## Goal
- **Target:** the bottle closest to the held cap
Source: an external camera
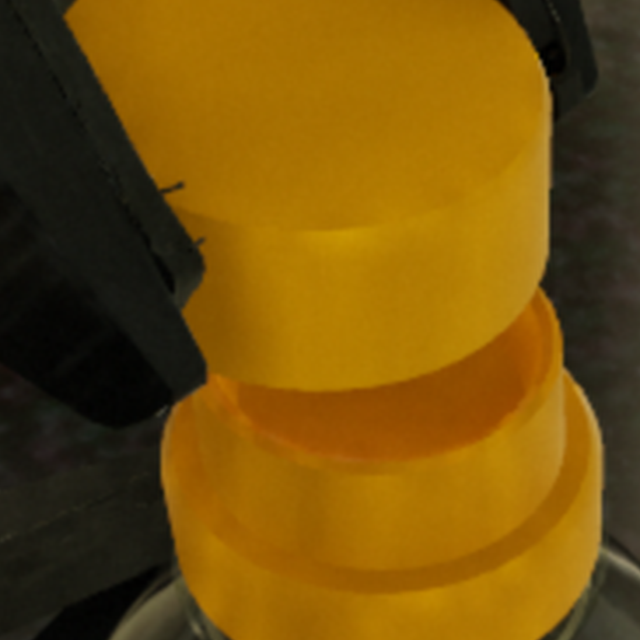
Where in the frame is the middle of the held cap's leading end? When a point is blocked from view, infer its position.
(320, 227)

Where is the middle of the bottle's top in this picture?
(378, 334)

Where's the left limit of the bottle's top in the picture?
(181, 341)

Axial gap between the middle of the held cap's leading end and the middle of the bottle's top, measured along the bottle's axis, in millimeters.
8.1 mm

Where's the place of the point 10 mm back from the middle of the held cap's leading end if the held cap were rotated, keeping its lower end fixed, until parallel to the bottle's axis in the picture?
(306, 101)

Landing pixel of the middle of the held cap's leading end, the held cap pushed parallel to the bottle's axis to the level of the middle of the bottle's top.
(330, 318)

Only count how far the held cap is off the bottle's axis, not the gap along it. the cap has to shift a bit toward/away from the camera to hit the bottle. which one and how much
toward, 1.7 mm

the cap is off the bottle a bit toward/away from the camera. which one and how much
away, 1.7 mm

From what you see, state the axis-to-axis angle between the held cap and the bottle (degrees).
1°
